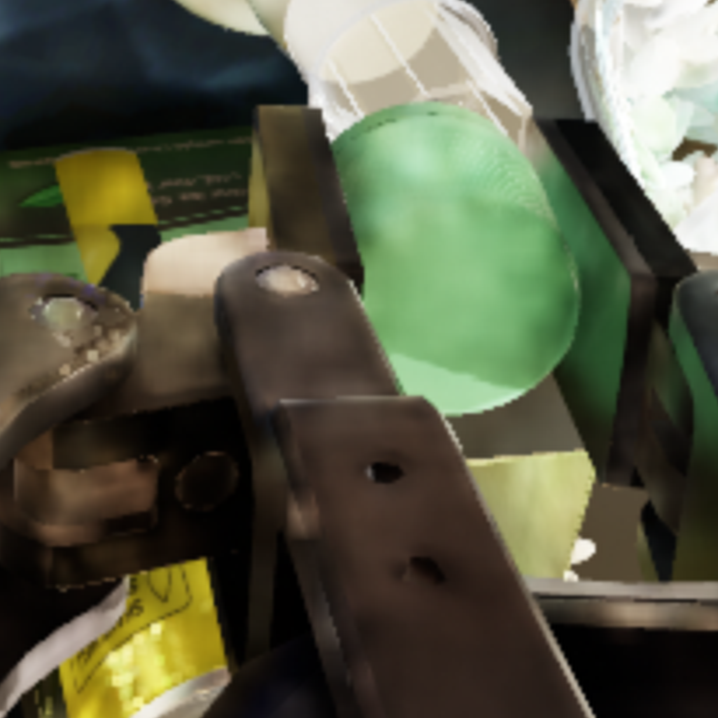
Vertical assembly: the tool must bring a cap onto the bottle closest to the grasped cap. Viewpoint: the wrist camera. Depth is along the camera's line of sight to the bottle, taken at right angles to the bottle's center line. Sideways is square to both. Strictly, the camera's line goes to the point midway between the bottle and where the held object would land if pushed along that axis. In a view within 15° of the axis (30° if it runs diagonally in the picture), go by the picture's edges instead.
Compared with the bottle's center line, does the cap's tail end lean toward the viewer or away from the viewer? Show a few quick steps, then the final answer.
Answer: If it were straight, the cap would be seen about 45° from end-on
It's seen about 31° from end-on
Its tail end leans 45 - 31 = 14° toward the viewer, so its leading end points away from the viewer
Final answer: toward
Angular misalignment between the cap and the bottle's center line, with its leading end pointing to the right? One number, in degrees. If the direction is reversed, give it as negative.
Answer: 6
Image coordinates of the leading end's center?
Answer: (418, 203)
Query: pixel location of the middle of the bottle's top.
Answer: (452, 152)
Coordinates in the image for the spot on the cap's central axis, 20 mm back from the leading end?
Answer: (453, 306)
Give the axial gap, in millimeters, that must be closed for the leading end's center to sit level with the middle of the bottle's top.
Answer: 7.2 mm
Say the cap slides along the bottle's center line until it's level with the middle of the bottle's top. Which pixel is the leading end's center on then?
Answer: (394, 162)
